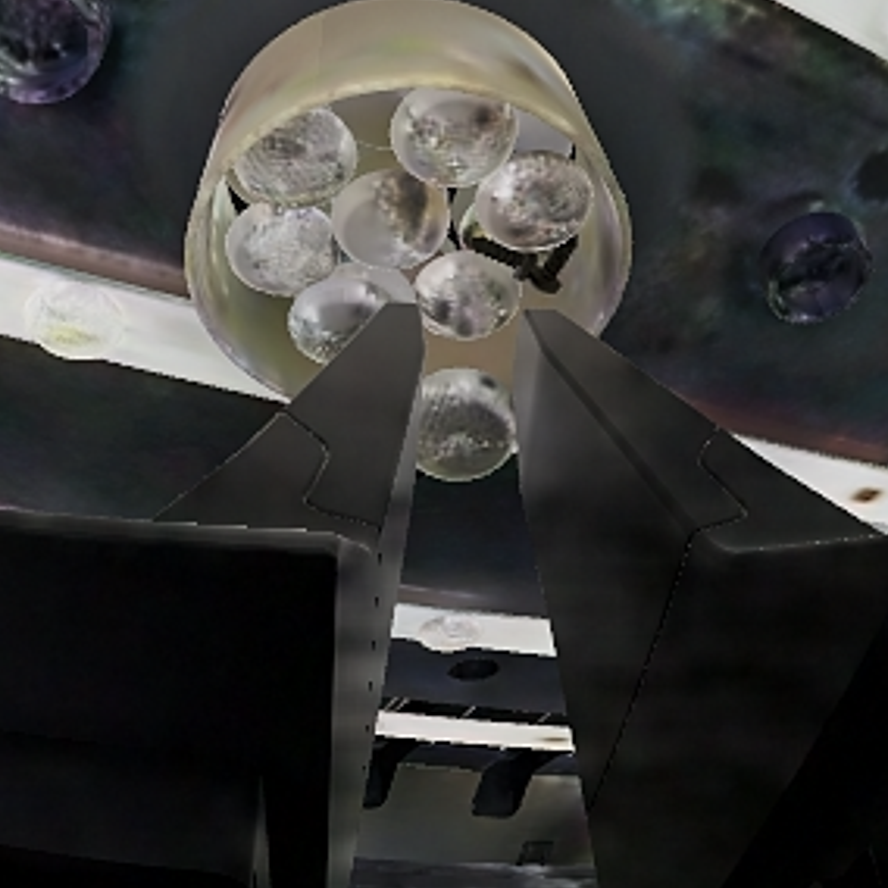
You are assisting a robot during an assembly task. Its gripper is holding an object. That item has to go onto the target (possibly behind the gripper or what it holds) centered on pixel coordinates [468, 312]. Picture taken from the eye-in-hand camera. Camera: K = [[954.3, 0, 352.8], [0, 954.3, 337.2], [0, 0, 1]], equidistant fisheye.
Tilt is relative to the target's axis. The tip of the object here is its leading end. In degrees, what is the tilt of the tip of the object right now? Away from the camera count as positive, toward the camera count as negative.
+20.0°

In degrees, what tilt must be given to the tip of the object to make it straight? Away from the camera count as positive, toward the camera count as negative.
-20.0°

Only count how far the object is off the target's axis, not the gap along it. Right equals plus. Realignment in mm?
3.0 mm

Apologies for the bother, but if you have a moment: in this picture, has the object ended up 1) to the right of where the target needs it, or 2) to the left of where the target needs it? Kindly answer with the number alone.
2

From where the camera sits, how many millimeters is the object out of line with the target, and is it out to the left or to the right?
3.0 mm, to the left
